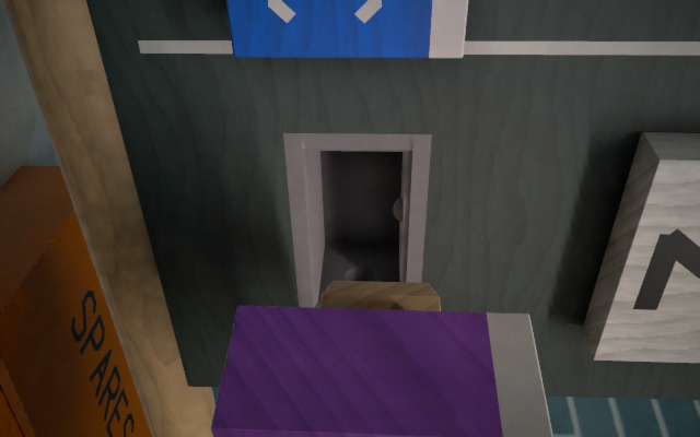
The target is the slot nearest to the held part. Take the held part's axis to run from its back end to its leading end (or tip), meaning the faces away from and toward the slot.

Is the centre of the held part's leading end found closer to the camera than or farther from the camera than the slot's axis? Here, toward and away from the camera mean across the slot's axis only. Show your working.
Leading end at (378, 348), slot at (358, 236)
Gap along the axis ≈ 28.7 mm
Pushed straight in, it lands at (380, 245)
Its miss has a component of 8.8 px farther from the camera
Scale that way ≈ 3.63 px/mm
Offset = 8.8 / 3.63 = 2.4 mm
So: farther

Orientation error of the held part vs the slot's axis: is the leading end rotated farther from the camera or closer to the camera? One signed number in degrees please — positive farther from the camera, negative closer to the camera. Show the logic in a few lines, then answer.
If it were straight, the held part would be seen about 49° from end-on
It's seen about 55° from end-on
Its back end leans 55 - 49 = 6° farther from the camera, so its leading end points closer to the camera
So: -6

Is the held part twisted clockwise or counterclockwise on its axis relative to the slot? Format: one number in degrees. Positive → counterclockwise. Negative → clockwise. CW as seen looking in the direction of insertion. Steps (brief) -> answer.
Across its leading end, its midline runs from (333, 347) to (424, 350)
Matched to the slot, that would run from (333, 347) to (424, 350)
So it's rolled about 0°
So: 0

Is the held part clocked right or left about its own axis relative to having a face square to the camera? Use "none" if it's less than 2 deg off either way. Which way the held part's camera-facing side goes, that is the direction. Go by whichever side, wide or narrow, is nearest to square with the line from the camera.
none

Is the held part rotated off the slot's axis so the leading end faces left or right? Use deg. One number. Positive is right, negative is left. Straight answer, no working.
0
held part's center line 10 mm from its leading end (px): (377, 398)
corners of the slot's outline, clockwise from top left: (305, 150), (410, 152), (402, 307), (315, 305)
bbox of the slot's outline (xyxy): [305, 150, 410, 307]
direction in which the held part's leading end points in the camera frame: [0.05, -0.69, 0.72]
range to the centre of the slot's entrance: 13.6 cm
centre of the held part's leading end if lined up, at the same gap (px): (352, 338)
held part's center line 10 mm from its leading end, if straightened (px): (377, 395)
